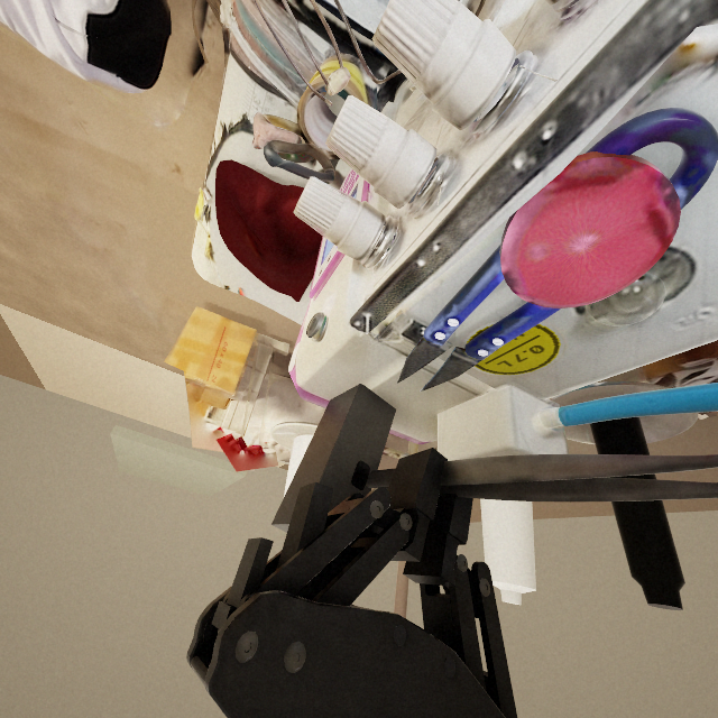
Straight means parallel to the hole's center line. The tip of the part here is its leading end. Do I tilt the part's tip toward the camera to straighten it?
Yes.
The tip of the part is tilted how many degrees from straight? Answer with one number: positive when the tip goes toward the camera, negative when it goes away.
-9°
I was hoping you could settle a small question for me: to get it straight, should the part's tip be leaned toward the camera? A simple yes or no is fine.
Yes
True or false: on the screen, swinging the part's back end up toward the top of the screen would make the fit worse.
False
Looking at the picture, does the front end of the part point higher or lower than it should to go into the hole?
higher
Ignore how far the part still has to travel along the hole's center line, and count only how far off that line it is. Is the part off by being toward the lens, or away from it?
Away from the lens, 1.6 mm.
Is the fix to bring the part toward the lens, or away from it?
Toward the lens, 1.6 mm.
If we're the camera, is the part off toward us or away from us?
away from us
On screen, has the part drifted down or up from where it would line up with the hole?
Down
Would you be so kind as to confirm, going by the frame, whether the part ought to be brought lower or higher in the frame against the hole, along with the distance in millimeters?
Higher, 2.6 mm
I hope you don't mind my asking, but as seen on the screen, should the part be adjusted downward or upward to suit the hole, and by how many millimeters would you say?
Upward, 2.6 mm
